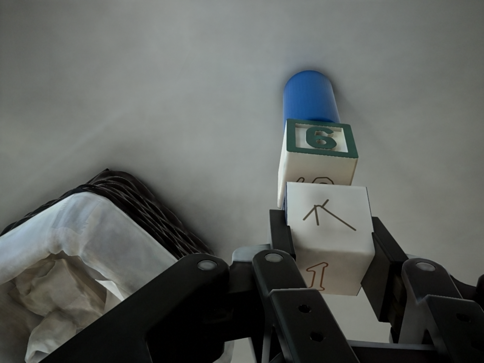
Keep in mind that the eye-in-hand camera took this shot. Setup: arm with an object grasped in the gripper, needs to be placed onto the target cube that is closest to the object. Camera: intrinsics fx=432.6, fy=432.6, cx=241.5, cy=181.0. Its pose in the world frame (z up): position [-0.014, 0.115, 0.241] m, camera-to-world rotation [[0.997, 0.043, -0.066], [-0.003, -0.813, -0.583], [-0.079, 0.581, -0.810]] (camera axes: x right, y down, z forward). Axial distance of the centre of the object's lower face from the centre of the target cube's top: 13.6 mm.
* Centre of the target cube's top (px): (316, 184)
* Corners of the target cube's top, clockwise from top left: (286, 150), (359, 158), (343, 215), (277, 208)
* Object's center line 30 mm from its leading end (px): (325, 273)
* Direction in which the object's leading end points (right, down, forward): [0.04, -0.74, 0.67]
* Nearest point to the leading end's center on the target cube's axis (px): (318, 204)
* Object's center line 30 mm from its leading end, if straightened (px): (324, 262)
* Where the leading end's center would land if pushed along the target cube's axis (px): (317, 187)

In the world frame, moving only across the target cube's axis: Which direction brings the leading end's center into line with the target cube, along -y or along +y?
+y

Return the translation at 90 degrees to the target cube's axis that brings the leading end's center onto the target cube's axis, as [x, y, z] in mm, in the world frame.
[-0.5, 1.6, 0.0]

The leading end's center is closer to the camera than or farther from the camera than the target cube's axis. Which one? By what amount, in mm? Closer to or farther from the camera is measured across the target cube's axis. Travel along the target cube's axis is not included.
Farther, 2 mm

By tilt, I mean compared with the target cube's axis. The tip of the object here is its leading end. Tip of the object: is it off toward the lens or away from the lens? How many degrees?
Toward the lens, 12°

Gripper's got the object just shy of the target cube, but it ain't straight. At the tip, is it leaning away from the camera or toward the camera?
Toward

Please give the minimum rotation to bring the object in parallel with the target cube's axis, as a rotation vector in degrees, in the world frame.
[-12, -2, 0]

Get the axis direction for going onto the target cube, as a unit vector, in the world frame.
[0.00, 0.00, -1.00]

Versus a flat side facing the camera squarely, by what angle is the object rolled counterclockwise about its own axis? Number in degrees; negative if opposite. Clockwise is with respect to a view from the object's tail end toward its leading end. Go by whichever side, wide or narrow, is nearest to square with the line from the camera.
-14
